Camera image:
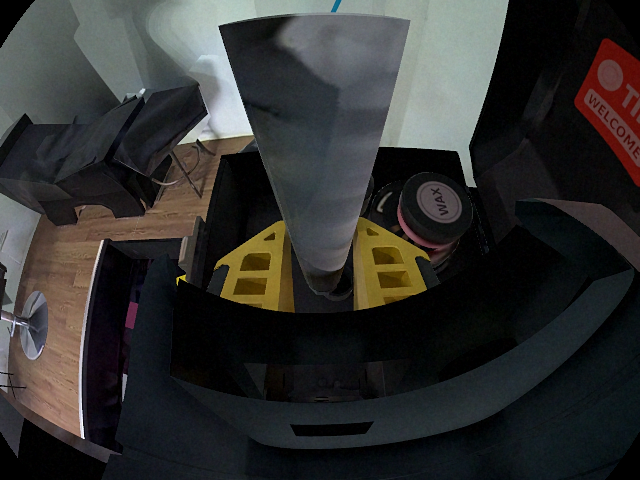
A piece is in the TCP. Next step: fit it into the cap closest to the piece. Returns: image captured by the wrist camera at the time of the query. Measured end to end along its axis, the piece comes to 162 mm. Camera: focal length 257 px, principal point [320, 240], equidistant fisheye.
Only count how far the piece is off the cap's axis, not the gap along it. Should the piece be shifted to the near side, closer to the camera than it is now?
No

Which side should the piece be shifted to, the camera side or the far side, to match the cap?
The far side, 4.6 mm.

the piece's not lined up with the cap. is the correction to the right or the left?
to the right
